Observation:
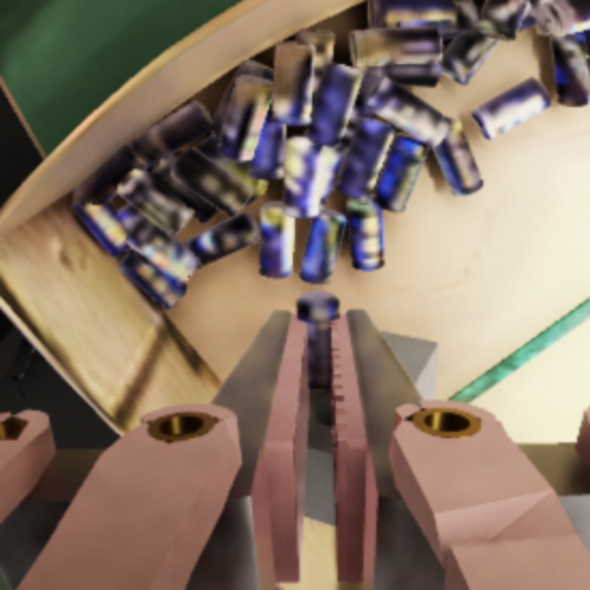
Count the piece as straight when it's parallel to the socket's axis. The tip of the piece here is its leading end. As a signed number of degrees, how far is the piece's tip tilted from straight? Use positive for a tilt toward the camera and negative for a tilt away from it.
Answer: +9°
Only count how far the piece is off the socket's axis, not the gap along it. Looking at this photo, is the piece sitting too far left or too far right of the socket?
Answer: It's sitting too far left.
